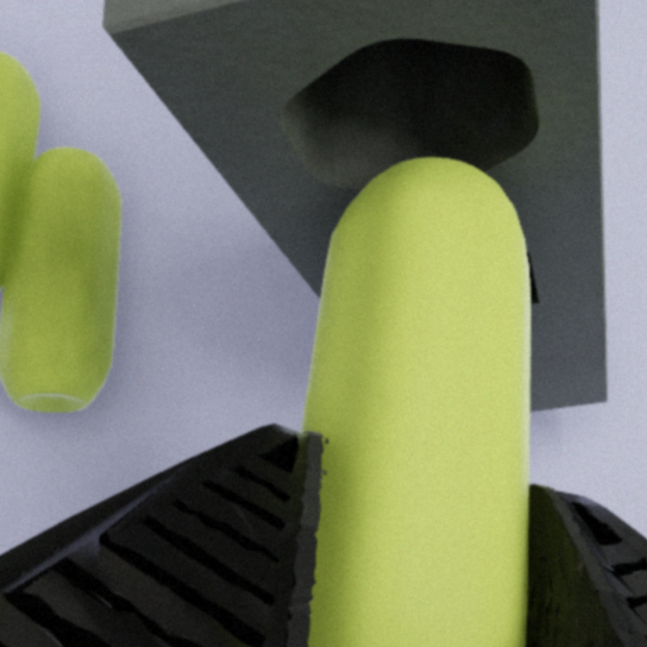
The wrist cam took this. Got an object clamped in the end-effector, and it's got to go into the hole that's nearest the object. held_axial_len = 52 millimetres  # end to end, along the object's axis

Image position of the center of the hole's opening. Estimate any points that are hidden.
(412, 127)

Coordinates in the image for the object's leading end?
(435, 195)

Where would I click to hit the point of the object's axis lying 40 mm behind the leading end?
(405, 584)

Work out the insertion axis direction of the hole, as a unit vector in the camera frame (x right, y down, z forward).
[-0.06, -0.91, 0.40]

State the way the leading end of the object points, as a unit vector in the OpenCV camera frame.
[0.10, -0.87, 0.49]

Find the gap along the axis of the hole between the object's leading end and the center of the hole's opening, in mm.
3.1 mm

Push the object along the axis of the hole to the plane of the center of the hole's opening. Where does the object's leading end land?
(432, 171)

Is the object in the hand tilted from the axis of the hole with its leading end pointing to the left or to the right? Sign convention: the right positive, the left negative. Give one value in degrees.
9

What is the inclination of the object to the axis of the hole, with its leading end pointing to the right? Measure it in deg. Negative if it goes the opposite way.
9

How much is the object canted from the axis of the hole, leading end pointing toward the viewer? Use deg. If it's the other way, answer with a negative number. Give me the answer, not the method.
-7

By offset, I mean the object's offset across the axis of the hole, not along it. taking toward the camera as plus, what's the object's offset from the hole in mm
-8.3 mm

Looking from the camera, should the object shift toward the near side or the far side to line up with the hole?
Near side
